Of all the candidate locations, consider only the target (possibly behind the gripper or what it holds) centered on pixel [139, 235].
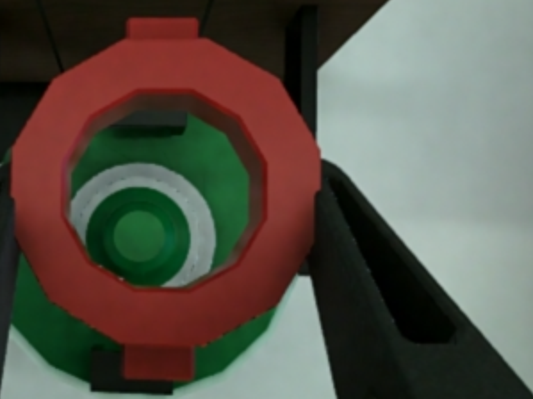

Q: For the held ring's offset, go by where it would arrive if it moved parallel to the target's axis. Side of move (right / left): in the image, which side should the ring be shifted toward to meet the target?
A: Left

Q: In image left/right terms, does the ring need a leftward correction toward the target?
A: Yes

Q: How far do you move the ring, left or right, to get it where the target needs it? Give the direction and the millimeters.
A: 3.7 mm left

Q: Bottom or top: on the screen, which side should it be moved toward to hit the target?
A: bottom

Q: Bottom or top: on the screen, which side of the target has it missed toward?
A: top
